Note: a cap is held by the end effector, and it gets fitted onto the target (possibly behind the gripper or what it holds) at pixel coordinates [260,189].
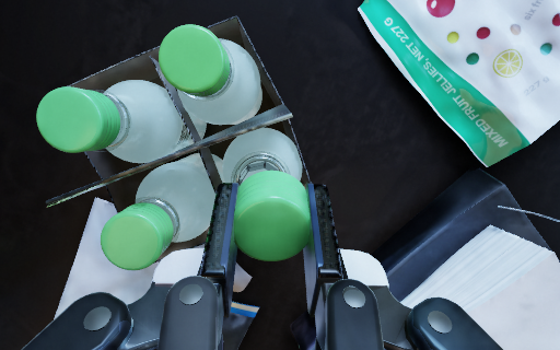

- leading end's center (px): (271, 200)
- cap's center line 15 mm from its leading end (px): (271, 227)
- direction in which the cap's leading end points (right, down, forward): [-0.02, -0.48, 0.88]
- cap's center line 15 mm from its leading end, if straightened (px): (272, 211)
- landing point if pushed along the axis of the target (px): (271, 189)

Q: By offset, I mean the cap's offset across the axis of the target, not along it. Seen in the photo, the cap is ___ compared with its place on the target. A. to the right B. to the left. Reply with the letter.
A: A

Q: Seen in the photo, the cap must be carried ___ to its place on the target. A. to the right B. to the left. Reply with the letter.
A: B

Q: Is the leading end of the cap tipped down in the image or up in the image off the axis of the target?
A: up

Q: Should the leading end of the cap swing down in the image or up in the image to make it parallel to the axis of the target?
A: down
